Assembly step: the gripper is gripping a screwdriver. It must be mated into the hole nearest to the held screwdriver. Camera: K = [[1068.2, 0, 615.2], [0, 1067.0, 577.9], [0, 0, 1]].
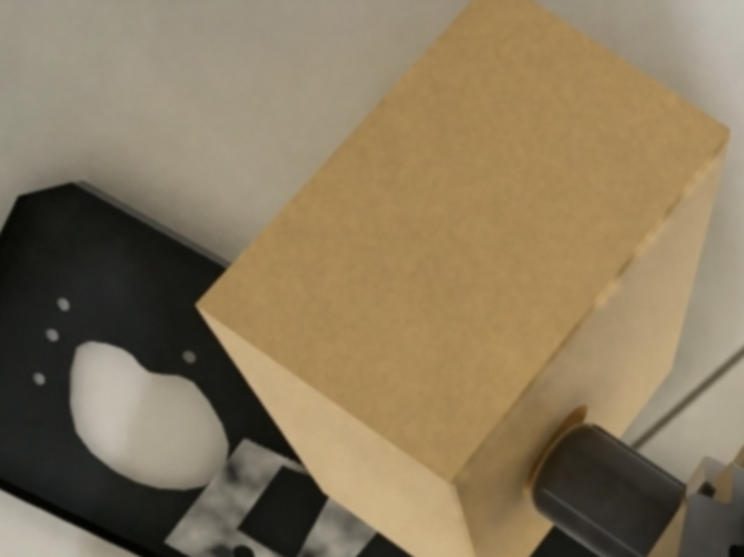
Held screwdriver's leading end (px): (552, 458)
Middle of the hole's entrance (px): (555, 449)
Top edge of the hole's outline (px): (586, 404)
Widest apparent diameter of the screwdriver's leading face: 96 px
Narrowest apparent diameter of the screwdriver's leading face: 21 px
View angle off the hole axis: 78°
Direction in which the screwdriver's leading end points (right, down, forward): [-0.82, -0.57, 0.11]
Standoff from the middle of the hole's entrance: 1.3 mm
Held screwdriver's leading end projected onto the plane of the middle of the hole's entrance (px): (545, 454)
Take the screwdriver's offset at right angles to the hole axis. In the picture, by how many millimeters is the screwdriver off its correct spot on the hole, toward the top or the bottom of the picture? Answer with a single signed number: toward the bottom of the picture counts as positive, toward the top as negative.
+1.5 mm
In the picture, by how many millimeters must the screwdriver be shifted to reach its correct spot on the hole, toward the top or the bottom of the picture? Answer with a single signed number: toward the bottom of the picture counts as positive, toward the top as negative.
-1.5 mm
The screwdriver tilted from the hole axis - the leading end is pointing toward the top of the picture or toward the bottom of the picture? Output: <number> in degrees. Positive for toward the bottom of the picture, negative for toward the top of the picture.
0
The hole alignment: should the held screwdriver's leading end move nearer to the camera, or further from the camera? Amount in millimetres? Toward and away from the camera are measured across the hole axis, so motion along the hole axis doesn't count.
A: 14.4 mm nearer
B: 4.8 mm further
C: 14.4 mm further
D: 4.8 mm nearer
B
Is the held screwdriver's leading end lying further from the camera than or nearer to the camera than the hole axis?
Nearer
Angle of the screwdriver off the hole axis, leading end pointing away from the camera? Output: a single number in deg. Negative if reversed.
+1
